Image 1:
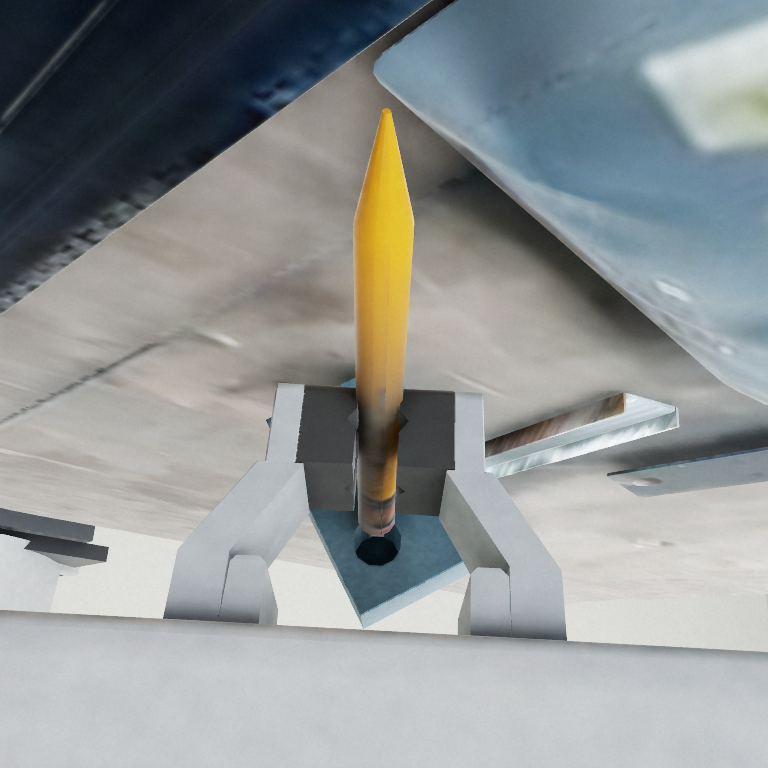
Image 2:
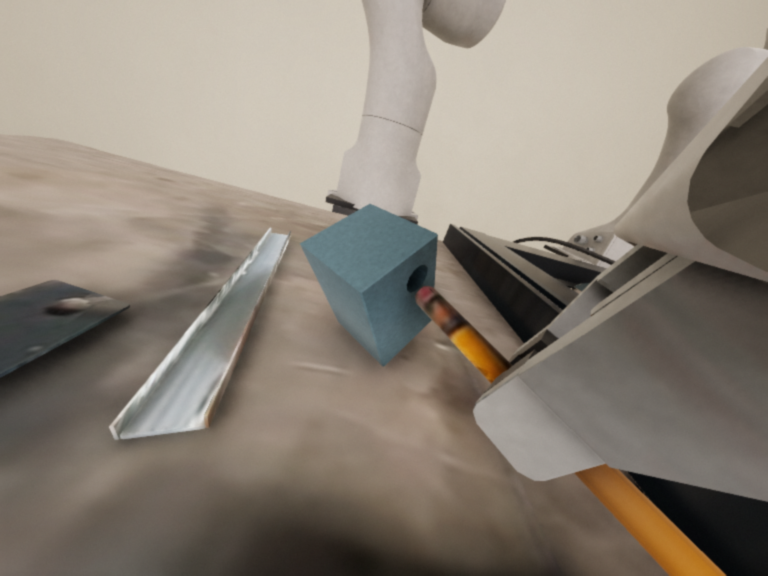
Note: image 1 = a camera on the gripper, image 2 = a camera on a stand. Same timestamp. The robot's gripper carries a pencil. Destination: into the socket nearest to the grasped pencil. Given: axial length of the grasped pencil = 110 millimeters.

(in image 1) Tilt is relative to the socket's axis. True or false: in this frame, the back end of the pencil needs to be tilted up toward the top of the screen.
False
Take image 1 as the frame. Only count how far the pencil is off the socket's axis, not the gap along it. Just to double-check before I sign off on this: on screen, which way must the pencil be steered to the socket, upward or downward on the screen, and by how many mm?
Downward, 3.6 mm
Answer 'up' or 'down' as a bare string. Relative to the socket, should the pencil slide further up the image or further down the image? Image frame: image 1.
down
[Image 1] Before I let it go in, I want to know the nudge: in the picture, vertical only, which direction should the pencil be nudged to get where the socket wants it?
Down
